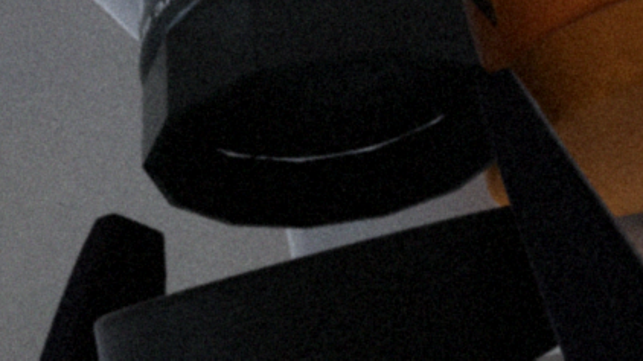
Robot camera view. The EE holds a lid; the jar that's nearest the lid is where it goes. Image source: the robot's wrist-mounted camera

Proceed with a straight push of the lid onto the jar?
No. Swing the lid's tail end 7 degrees left and 16 degrees towards the camera, pivoting on its leading end. Move the lid 5.6 mm right and 3.6 mm towards the camera. Then guide it straight on.
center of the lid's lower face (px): x=315, y=261
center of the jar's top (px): x=334, y=159
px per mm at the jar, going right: 5.7
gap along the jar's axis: 16.5 mm
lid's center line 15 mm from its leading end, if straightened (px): x=327, y=354
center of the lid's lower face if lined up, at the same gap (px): x=348, y=249
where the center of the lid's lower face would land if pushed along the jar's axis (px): x=304, y=172
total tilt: 18 degrees
